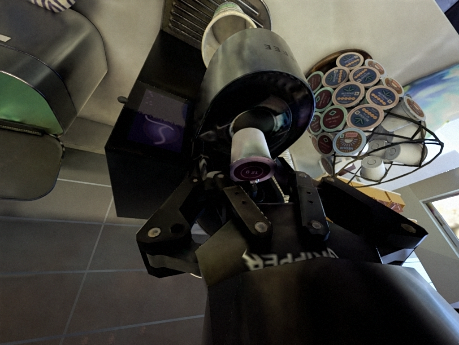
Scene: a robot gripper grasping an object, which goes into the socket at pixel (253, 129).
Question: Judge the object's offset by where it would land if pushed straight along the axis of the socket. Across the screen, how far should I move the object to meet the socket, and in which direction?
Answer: 8.3 mm to the right
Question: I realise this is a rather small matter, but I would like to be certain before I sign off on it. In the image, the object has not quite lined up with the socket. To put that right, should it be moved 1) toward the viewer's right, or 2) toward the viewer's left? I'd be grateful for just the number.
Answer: 1
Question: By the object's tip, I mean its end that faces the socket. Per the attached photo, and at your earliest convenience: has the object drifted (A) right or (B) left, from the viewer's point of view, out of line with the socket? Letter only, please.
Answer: B
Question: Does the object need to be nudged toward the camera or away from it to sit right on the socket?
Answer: Toward it
